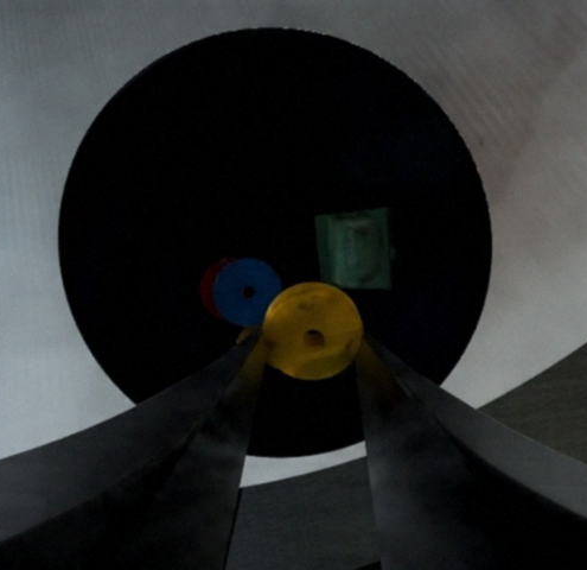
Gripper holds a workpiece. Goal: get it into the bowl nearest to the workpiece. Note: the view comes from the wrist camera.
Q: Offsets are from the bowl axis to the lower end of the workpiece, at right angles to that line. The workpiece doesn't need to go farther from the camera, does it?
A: No, it doesn't.
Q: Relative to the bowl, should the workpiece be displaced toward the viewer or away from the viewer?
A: Toward the viewer
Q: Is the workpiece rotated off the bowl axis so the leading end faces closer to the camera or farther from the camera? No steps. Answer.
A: closer
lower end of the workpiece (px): [312, 325]
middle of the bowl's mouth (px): [280, 275]
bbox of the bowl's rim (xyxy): [62, 33, 488, 454]
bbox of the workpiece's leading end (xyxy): [264, 281, 358, 364]
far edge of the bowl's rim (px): [267, 454]
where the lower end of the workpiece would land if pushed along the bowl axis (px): [311, 317]
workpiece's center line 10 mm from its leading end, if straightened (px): [312, 335]
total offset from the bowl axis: 21.6 mm
